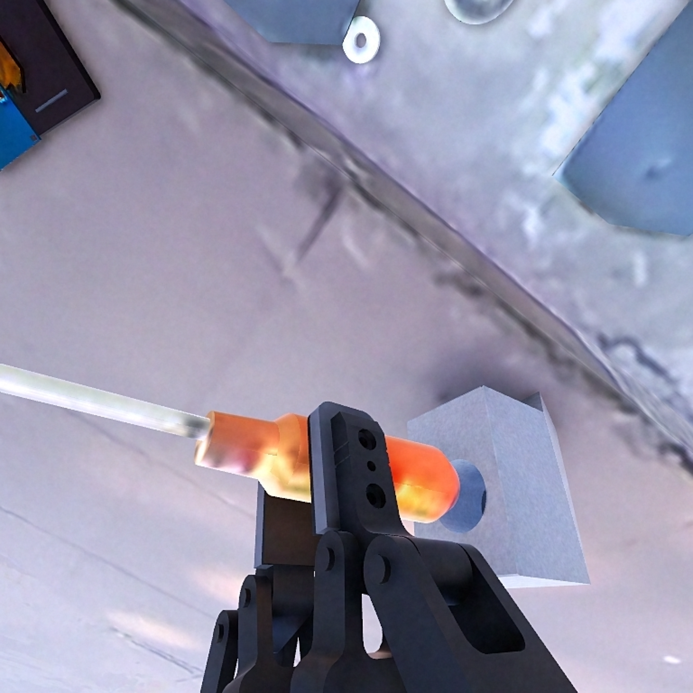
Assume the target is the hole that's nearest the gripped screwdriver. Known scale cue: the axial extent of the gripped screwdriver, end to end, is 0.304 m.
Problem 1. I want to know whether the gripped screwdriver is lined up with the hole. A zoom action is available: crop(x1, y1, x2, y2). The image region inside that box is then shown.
crop(150, 283, 560, 693)
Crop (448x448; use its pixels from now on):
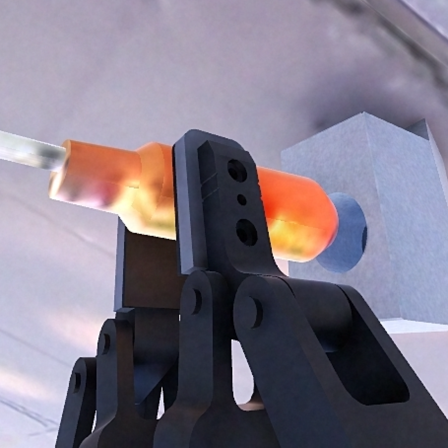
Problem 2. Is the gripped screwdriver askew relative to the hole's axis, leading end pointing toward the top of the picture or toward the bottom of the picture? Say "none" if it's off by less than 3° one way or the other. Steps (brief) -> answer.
Leading end at (319, 222)
50 mm back along its center line: (206, 197)
If it were straight, that would be at (207, 193)
The difference has a component of 3.2 px toward the bottom of the picture
At about 3.33 px/mm, that's 3.2 / 3.33 = 1.0 mm
Its back end leans asin(1.0 / 50) = 1° that way, so its leading end points toward the top of the picture
So: none
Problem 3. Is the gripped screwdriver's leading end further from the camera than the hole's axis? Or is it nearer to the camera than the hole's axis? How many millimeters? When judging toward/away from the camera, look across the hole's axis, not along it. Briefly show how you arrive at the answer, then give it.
Leading end at (319, 222), hole at (336, 231)
Gap along the axis ≈ 21.3 mm
Pushed straight in, it lands at (358, 232)
Its miss has a component of 22.1 px nearer to the camera
Scale that way ≈ 2.02 px/mm
Offset = 22.1 / 2.02 = 10.9 mm
So: nearer, 10.9 mm
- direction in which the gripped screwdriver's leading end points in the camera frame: [0.82, 0.32, 0.47]
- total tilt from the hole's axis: 1°
